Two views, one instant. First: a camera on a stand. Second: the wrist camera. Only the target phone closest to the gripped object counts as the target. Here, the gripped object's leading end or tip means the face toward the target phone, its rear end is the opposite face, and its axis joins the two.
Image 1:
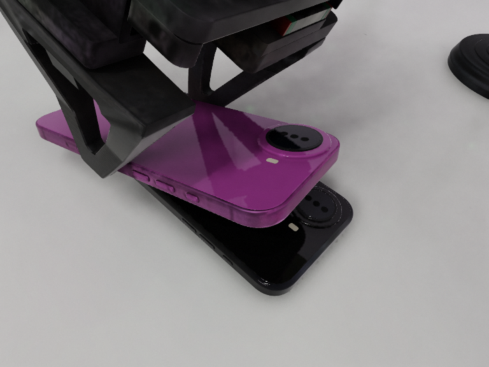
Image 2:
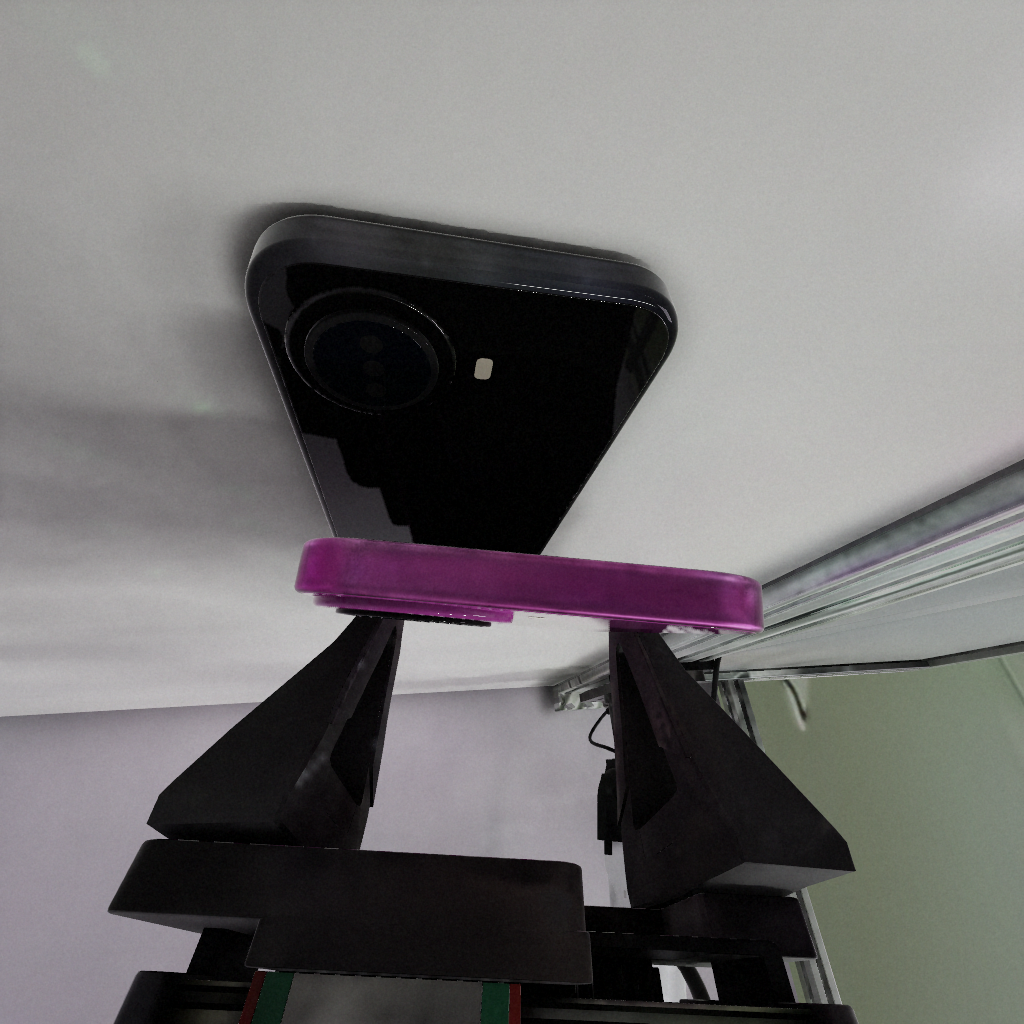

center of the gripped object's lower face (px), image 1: [179, 142]
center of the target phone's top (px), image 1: [218, 166]
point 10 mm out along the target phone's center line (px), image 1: [218, 153]
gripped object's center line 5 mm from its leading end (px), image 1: [177, 133]
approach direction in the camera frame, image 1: [-0.09, 0.66, 0.74]
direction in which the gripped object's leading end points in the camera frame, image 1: [0.01, 0.83, 0.56]
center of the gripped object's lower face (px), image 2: [513, 594]
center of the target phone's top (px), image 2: [451, 511]
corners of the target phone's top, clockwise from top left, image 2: [214, 234], [709, 303], [519, 589], [351, 591]
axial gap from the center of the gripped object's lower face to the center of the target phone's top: 22.1 mm
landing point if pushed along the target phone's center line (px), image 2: [507, 527]
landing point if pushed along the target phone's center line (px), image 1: [181, 173]
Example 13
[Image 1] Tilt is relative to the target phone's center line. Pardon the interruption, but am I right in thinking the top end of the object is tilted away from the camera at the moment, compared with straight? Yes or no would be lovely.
Yes
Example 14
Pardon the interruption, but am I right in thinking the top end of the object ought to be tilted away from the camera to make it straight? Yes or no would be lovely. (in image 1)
No
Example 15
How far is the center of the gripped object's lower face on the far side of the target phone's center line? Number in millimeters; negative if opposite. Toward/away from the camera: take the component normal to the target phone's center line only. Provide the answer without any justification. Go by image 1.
-4.9
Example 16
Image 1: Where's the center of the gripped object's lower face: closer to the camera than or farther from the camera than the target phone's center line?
closer
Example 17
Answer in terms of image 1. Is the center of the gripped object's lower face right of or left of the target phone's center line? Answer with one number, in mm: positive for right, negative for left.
-20.4
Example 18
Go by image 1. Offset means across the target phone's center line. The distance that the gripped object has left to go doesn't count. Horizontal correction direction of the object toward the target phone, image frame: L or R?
R
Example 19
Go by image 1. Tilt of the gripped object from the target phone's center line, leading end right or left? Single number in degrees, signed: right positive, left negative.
5
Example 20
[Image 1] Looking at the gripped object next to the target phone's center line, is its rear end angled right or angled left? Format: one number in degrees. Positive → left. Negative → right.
5
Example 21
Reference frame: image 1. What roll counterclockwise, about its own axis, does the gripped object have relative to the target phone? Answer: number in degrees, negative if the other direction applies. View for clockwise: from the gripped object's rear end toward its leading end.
8
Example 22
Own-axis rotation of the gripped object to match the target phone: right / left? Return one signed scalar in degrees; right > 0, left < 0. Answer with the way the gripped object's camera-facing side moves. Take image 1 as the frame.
-8
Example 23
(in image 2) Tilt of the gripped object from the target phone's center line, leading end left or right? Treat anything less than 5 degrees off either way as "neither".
right
